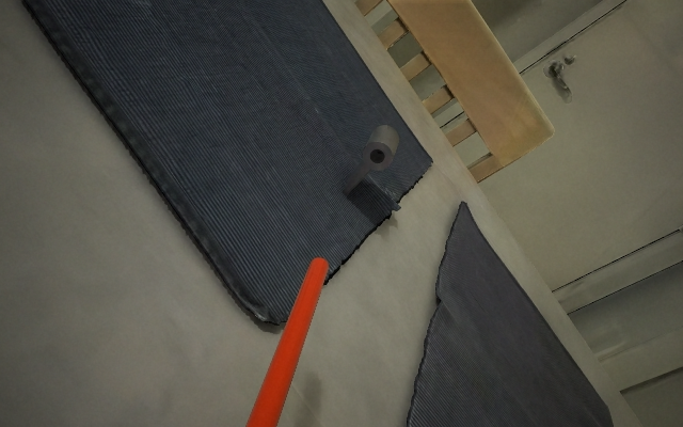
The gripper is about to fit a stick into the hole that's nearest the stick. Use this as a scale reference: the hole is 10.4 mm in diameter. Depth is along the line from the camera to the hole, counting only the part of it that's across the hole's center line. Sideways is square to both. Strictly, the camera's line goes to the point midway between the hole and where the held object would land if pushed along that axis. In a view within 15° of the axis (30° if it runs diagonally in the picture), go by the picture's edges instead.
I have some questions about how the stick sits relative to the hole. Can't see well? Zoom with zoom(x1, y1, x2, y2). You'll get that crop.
zoom(170, 30, 440, 300)
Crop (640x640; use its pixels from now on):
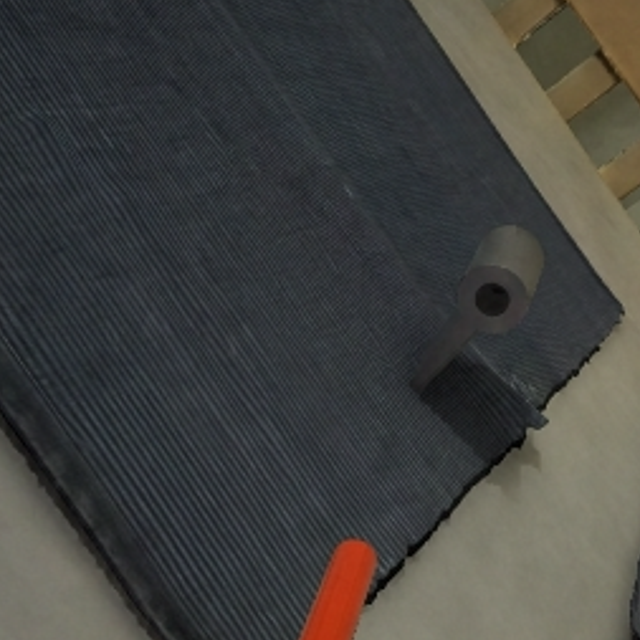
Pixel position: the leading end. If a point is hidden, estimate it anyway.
[355, 558]
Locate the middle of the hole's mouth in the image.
[492, 299]
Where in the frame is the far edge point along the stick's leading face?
[347, 575]
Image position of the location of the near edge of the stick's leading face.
[363, 540]
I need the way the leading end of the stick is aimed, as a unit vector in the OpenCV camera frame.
[0.14, -0.40, 0.90]
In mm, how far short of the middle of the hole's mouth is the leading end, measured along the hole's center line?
164 mm
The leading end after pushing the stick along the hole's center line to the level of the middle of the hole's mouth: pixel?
[491, 270]
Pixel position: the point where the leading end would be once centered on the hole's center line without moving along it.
[358, 600]
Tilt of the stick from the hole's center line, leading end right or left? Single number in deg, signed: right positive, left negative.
-3
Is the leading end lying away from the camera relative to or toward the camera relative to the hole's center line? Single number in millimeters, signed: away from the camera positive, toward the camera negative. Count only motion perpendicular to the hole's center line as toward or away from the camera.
-8
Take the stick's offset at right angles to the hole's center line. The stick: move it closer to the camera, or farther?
Farther
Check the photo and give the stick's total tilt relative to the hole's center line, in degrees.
4°
